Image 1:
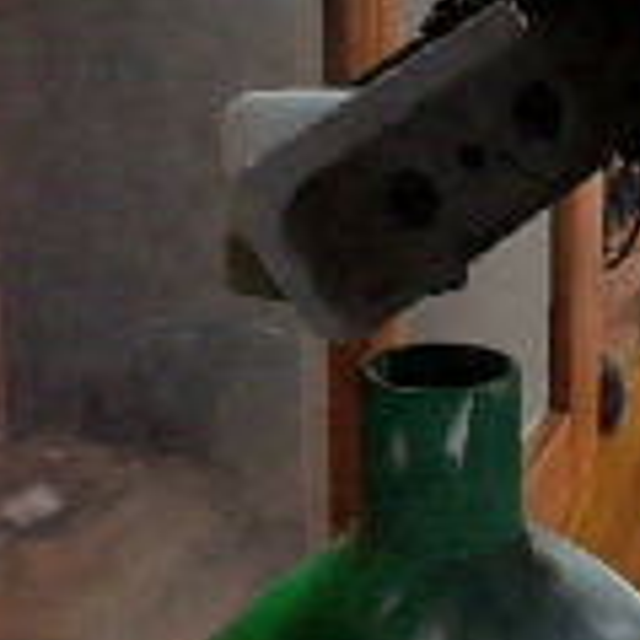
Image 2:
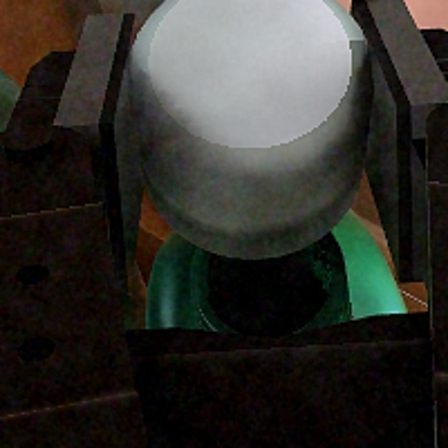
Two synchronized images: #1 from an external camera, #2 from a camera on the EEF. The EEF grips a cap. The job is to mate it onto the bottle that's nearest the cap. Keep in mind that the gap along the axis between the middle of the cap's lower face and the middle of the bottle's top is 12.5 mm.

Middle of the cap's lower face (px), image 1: (348, 281)
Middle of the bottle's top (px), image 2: (267, 274)
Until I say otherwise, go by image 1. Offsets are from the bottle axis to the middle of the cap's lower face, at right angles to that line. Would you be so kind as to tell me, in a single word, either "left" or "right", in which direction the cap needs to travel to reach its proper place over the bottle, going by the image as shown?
right
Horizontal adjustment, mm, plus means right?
12 mm
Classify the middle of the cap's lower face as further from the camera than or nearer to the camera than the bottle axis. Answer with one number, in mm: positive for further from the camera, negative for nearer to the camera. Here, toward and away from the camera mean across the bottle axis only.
-3
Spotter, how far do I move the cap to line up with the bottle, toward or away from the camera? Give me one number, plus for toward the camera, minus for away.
-3 mm
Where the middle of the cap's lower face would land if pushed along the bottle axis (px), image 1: (349, 375)
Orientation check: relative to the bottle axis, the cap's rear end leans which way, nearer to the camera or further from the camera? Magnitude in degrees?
Further, 5°
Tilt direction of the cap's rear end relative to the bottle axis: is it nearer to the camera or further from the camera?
Further
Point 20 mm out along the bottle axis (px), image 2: (253, 207)
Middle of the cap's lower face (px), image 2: (252, 152)
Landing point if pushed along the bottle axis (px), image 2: (260, 195)
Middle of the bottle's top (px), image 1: (439, 366)
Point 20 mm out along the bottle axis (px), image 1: (439, 219)
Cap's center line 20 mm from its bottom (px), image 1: (348, 126)
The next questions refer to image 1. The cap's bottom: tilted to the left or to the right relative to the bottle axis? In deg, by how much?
Left, 1°
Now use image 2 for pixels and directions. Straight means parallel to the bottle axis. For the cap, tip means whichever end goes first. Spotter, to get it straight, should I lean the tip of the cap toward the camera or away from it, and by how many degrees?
Toward the camera, 2°
